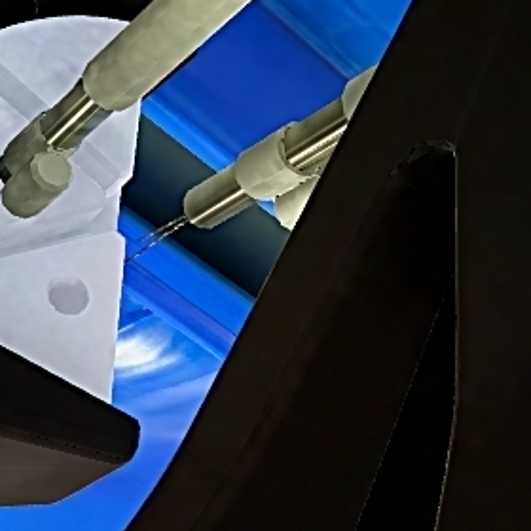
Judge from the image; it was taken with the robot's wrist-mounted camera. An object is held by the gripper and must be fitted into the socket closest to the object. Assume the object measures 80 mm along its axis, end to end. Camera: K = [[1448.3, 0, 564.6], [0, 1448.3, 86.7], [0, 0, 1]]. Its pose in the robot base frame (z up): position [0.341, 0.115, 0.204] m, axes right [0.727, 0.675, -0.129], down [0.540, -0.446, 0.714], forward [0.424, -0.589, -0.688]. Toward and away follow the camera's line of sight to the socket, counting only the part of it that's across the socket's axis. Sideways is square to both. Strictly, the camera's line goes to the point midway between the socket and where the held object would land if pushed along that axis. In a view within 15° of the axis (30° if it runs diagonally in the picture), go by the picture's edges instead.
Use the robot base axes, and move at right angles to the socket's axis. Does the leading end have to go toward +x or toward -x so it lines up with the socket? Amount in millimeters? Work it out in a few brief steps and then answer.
Move toward the bottom of the picture ≈ -0.4 mm, along [0.90, 0.00, 0.43]
Move away from the viewer ≈ -2.5 mm, along [0.43, 0.00, -0.90]
x: -0.4 × 0.9 + -2.5 × 0.43 = -1.4 mm
Answer: -x, 1.4 mm

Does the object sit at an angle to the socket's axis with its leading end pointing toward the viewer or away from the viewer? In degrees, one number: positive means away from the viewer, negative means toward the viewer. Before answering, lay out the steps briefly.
If it were straight, the object would be seen about 37° from end-on
It's seen about 32° from end-on
Its rear end leans 37 - 32 = 5° toward the viewer, so its leading end points away from the viewer
Answer: +5

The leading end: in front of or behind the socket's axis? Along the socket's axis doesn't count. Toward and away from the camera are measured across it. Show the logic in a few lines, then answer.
Leading end at (132, 251), socket at (66, 295)
Gap along the axis ≈ 7.2 mm
Pushed straight in, it lands at (90, 283)
Its miss has a component of 26.5 px away from the viewer
Scale that way ≈ 10.39 px/mm
Offset = 26.5 / 10.39 = 2.6 mm
Answer: behind

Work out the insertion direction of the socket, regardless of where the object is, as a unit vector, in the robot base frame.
[0.00, -1.00, 0.00]

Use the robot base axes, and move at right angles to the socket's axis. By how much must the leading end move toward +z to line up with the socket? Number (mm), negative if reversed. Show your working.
Move toward the bottom of the picture ≈ -0.4 mm, along [0.90, 0.00, 0.43]
Move away from the viewer ≈ -2.5 mm, along [0.43, 0.00, -0.90]
z: -0.4 × 0.43 + -2.5 × -0.9 = 2.1 mm
Answer: +2.1

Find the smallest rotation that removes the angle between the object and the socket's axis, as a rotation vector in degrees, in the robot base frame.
[-6, 0, 1]

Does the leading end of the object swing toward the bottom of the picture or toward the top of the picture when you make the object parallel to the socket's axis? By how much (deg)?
down, 4 degrees

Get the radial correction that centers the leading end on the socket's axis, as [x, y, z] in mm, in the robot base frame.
[-1.4, 0.0, 2.1]
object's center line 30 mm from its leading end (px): (339, 128)
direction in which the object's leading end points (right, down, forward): [-0.67, 0.36, 0.65]
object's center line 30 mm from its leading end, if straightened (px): (346, 89)
